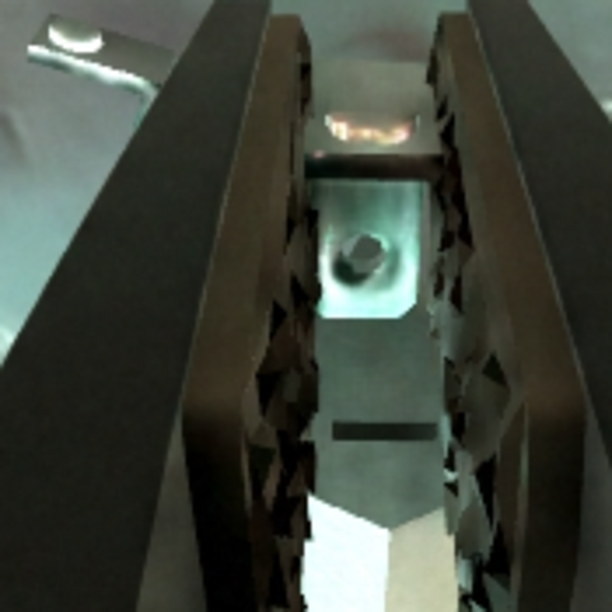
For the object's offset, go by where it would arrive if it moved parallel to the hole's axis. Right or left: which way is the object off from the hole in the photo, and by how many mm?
Left, 2.7 mm
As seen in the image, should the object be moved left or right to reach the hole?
Right
